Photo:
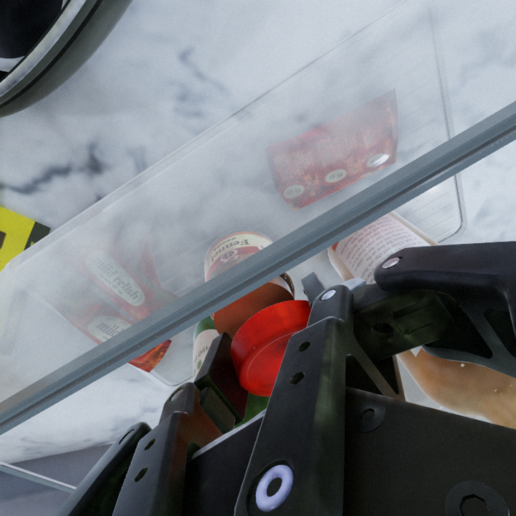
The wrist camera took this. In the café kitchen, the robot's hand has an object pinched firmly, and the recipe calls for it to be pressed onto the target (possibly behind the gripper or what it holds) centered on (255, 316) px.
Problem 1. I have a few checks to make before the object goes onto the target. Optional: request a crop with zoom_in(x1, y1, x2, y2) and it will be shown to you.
zoom_in(170, 220, 350, 400)
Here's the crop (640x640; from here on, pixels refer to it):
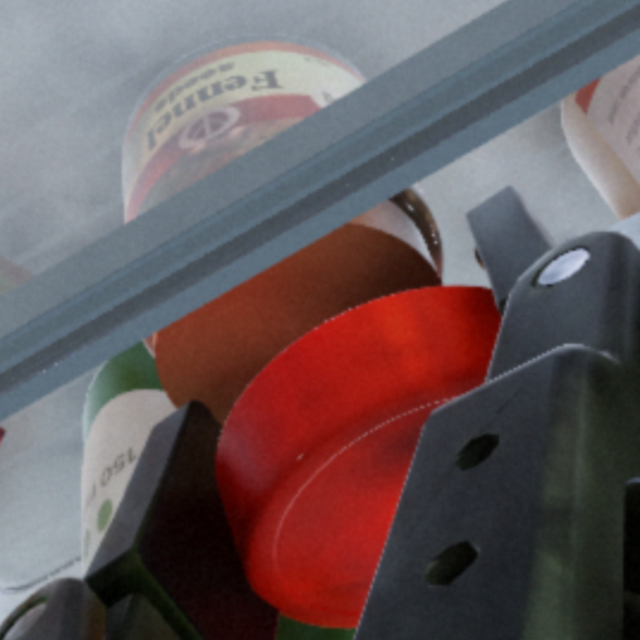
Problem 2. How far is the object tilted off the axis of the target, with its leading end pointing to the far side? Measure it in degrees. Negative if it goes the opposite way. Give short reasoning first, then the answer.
If it were straight, the object would be seen about 49° from end-on
It's seen about 55° from end-on
Its back end leans 55 - 49 = 6° to the far side, so its leading end points to the near side
Answer: -6
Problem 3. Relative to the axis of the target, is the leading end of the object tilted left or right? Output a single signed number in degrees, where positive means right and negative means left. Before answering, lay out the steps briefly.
Leading end at (395, 423)
10 mm back along its center line: (426, 490)
If it were straight, that would be at (417, 489)
The difference has a component of 9.1 px right
At about 8.86 px/mm, that's 9.1 / 8.86 = 1.0 mm
Its back end leans asin(1.0 / 10) = 6° that way, so its leading end points left
Answer: -6
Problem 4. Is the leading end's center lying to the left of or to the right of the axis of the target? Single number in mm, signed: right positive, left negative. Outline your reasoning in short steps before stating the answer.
Leading end at (395, 423), target at (305, 342)
Gap along the axis ≈ 16.8 mm
Pushed straight on, it lands at (363, 328)
Its miss has a component of 59.5 px right
Scale that way ≈ 7.52 px/mm
Offset = 59.5 / 7.52 = 7.9 mm
Answer: 7.9
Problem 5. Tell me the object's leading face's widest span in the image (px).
371
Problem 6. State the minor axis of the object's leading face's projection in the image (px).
223
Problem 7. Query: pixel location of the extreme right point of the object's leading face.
(562, 355)
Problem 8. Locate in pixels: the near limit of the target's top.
(269, 228)
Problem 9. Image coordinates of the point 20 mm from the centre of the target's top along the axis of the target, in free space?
(336, 458)
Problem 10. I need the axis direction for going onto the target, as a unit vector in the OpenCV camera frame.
[-0.18, -0.52, 0.83]
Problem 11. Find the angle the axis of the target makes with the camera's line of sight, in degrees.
44
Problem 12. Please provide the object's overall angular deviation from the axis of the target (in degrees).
8
